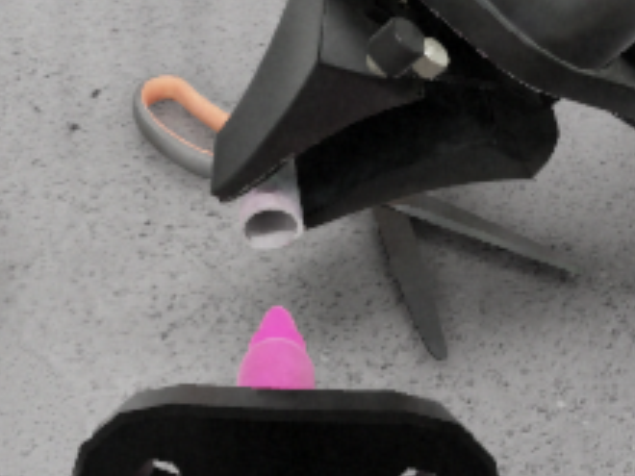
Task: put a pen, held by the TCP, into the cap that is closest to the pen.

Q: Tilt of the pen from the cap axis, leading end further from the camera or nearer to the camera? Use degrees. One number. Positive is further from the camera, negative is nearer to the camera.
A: 23
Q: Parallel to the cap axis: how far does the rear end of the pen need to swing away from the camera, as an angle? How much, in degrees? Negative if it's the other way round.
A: 23
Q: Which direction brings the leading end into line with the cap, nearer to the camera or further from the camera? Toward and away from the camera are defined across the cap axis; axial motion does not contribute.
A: Nearer
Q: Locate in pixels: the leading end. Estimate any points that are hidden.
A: (278, 309)
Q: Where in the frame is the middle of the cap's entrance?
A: (270, 228)
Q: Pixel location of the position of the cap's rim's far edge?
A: (272, 246)
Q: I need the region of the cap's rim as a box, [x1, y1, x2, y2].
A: [243, 209, 297, 246]
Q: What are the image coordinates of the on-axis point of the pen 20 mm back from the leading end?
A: (277, 356)
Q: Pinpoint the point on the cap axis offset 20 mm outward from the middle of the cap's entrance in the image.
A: (278, 293)
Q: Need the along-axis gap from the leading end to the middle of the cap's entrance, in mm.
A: 22.3 mm
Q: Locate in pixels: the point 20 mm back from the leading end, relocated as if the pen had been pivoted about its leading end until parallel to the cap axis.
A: (287, 383)
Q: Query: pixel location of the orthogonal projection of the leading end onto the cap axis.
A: (279, 301)
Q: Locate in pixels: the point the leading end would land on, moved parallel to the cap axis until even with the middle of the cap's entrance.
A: (269, 236)
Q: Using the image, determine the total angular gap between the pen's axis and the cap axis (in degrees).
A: 23 degrees
